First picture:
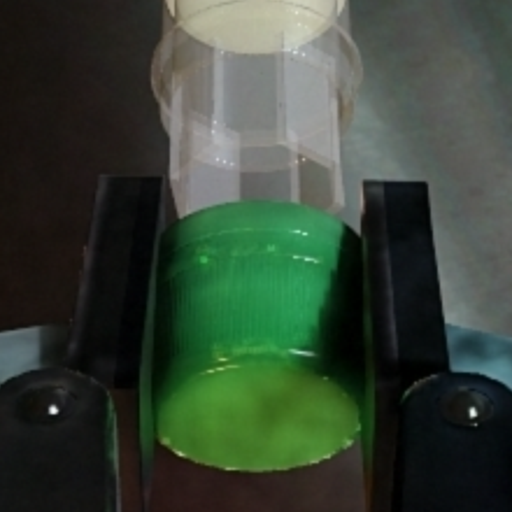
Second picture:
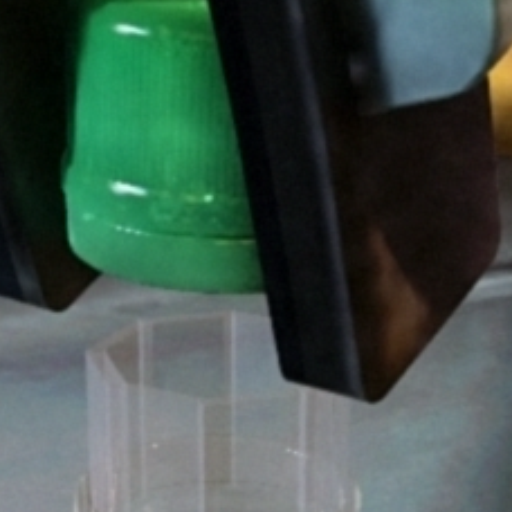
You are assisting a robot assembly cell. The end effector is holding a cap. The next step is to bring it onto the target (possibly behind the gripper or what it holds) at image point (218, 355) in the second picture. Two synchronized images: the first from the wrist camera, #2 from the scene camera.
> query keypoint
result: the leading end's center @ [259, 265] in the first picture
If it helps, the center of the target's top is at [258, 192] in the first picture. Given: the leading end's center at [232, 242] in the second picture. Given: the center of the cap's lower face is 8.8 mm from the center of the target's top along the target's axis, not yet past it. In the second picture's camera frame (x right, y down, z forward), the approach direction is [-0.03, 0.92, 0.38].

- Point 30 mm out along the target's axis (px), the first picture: [260, 422]
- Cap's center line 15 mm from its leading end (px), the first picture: [259, 380]
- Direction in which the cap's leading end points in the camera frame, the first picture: [-0.05, -0.75, 0.66]
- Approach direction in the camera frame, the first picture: [-0.06, -0.75, 0.66]
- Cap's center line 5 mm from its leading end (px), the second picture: [233, 180]
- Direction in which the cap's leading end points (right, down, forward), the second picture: [-0.04, 0.92, 0.38]
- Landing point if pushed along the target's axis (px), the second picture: [232, 347]
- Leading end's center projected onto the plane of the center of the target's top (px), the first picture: [258, 202]

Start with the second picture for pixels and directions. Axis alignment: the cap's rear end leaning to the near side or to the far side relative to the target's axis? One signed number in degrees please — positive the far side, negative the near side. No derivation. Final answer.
0

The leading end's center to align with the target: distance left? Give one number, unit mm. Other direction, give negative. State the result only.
+1

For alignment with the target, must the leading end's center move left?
Yes

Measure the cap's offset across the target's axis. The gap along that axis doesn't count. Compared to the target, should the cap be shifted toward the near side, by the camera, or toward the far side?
Toward the near side, 2 mm.

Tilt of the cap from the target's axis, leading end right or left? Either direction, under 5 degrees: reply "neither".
neither
